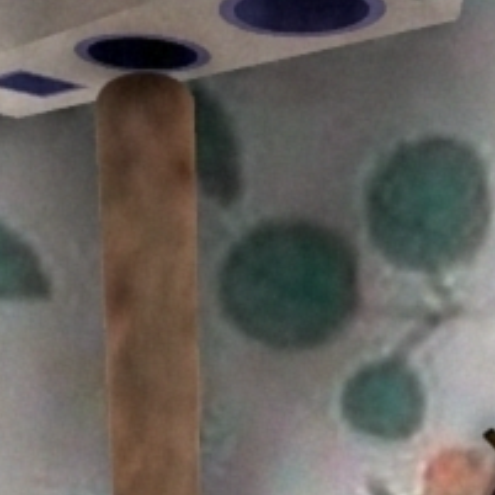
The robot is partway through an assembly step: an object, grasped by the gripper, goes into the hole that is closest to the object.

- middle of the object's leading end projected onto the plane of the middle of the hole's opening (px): (144, 64)
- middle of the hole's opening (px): (142, 54)
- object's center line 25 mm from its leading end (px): (148, 237)
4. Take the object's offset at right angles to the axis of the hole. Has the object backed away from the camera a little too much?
Yes
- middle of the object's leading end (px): (143, 79)
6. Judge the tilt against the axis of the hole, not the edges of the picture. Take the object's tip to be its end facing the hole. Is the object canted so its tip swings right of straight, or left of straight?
Left
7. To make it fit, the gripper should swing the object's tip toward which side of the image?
Right
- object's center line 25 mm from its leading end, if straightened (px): (141, 240)
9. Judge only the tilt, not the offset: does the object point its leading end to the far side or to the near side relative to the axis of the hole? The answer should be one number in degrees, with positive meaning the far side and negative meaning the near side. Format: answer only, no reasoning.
8
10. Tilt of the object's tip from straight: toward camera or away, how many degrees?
Away, 8°
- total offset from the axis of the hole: 6 mm
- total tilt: 9°
